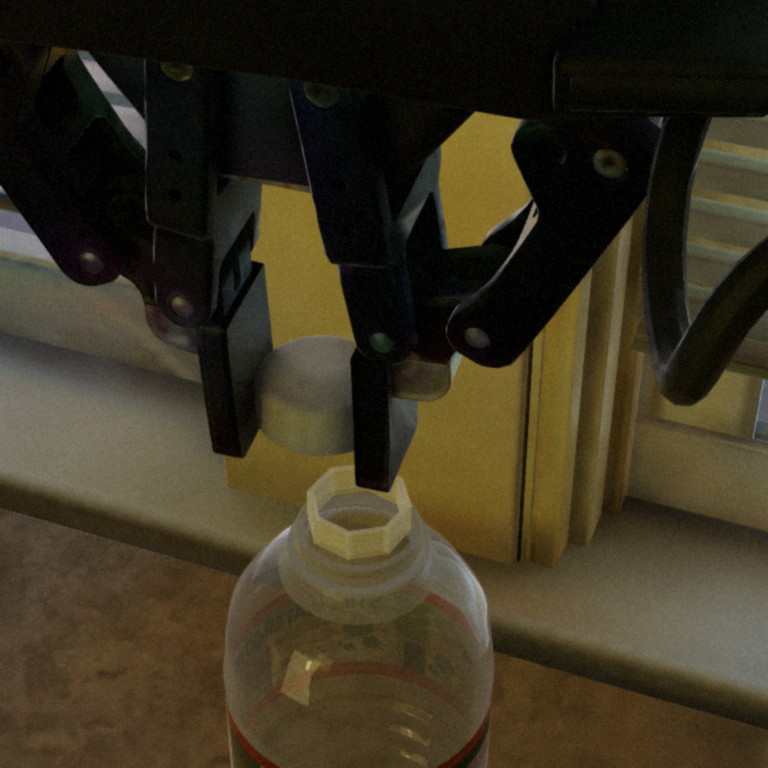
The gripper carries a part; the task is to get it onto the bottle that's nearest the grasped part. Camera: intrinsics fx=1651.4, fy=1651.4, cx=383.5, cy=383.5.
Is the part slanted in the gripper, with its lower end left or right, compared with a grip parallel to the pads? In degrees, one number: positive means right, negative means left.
-1

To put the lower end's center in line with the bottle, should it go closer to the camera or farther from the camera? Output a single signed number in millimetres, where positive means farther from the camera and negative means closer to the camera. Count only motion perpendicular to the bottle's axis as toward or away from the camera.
-6.4

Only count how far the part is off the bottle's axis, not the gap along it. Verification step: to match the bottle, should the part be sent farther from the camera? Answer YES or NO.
NO

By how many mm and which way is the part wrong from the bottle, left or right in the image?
7.5 mm left

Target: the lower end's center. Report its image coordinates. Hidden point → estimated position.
(322, 412)

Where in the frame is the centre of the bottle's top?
(358, 498)

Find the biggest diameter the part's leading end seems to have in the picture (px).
134

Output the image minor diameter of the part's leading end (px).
87

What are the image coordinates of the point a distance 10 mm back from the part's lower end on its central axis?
(321, 375)

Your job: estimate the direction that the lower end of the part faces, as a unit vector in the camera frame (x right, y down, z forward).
[-0.01, 0.77, 0.64]

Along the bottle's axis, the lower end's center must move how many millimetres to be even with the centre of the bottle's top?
19.2 mm

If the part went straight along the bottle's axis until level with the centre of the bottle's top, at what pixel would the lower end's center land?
(323, 478)
